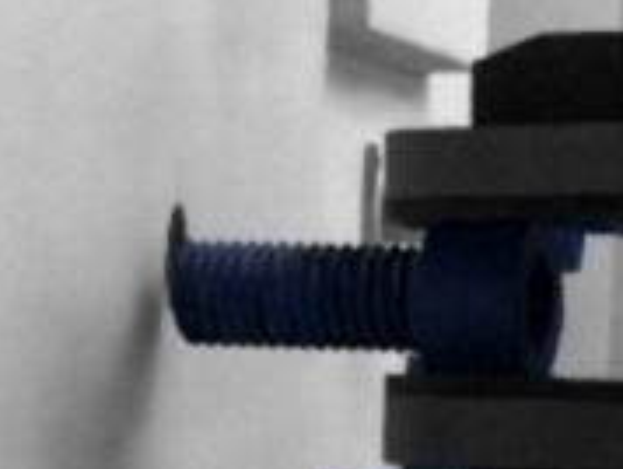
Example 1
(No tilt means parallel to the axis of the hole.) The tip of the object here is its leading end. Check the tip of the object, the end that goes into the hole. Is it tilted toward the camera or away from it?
Away from it
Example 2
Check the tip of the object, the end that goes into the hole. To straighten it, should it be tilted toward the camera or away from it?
Toward the camera
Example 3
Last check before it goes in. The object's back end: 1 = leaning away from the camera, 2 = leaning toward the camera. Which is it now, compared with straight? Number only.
2
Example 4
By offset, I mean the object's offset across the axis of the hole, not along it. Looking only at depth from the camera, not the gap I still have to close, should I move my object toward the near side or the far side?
Toward the far side.
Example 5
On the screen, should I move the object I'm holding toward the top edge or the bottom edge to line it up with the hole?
top
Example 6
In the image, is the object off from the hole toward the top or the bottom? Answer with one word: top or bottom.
bottom
